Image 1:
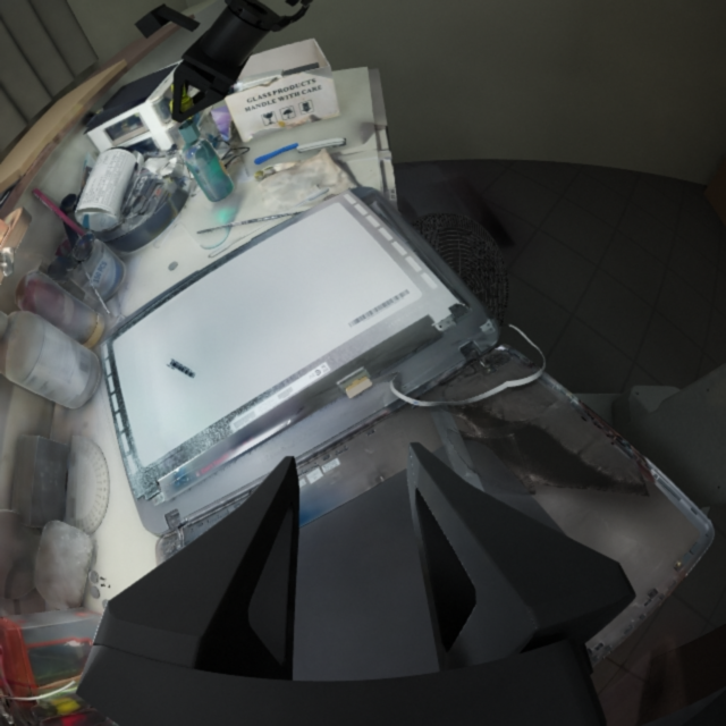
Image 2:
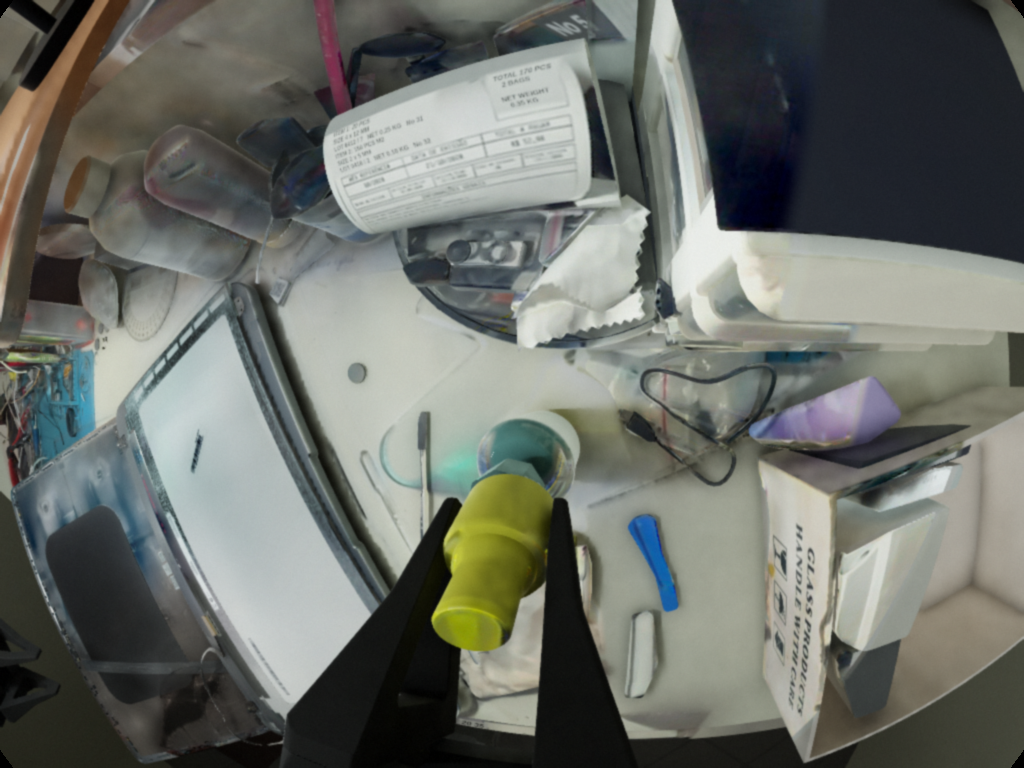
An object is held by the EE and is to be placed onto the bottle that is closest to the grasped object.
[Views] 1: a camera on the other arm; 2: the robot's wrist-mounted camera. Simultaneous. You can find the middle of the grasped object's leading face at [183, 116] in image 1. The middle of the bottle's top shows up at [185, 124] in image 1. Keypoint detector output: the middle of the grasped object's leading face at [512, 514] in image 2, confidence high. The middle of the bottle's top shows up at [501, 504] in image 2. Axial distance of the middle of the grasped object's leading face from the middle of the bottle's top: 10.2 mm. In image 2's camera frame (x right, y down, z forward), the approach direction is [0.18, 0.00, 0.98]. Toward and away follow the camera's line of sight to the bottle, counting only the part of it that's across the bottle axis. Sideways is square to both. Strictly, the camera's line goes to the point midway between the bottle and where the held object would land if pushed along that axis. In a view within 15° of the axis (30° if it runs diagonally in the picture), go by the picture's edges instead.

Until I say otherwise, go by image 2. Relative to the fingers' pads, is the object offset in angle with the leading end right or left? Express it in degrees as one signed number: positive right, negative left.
0
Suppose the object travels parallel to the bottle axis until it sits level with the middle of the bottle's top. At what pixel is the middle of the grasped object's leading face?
[518, 505]
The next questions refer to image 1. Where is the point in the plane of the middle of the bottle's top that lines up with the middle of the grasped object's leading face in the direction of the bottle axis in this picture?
[187, 122]
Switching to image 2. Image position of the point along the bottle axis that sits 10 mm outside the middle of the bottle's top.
[494, 513]
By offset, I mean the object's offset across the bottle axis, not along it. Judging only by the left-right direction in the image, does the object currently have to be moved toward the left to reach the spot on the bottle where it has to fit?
Yes
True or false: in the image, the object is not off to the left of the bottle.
True
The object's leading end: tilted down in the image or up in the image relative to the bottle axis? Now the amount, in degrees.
Up, 15 deg
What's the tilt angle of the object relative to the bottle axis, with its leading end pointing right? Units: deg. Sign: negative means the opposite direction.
0
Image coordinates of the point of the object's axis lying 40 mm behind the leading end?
[479, 605]
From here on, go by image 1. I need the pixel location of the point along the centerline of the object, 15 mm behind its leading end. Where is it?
[182, 107]
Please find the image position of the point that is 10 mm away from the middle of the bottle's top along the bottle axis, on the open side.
[182, 118]
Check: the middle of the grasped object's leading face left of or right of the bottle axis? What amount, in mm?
Right, 3 mm
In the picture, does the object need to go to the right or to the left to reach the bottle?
It needs to go to the left.
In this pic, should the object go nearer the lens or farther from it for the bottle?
Nearer
